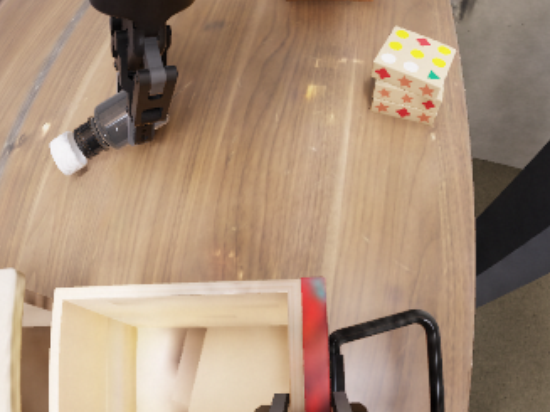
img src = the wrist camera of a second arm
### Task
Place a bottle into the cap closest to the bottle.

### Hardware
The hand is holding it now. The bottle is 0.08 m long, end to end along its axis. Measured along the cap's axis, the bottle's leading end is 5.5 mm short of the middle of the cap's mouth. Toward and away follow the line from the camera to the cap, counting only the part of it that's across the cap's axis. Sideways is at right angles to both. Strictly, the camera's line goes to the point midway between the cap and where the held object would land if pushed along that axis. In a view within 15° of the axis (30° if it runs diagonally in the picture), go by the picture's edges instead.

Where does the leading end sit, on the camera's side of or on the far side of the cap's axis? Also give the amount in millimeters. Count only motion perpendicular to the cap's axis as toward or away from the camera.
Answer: Can't tell exactly from this view: somewhere between 8.0 mm to the camera's side and 15.0 mm to the far side. A closer look or another angle would help.

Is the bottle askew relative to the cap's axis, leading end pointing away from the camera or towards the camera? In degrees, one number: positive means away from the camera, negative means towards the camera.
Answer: 3.4
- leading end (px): [82, 144]
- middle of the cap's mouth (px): [76, 148]
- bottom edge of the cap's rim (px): [85, 164]
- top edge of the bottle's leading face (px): [73, 129]
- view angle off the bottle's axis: 72.2 deg
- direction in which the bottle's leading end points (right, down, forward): [-0.89, 0.45, -0.03]
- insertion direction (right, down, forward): [-0.89, 0.45, -0.10]
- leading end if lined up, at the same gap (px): [81, 144]
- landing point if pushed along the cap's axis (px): [77, 147]
